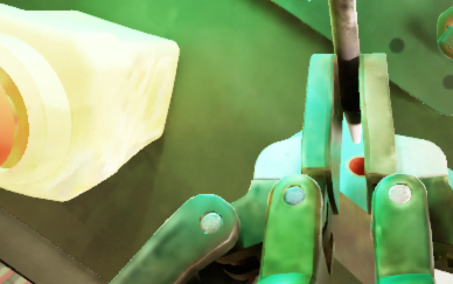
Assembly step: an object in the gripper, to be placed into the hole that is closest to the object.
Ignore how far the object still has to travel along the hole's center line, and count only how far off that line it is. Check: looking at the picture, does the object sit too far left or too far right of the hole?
Too far left
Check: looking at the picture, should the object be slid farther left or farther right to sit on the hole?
Farther right
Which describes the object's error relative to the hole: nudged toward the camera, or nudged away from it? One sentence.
It's nudged away from the camera.
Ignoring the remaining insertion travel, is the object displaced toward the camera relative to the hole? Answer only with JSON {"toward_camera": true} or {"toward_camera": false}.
{"toward_camera": false}
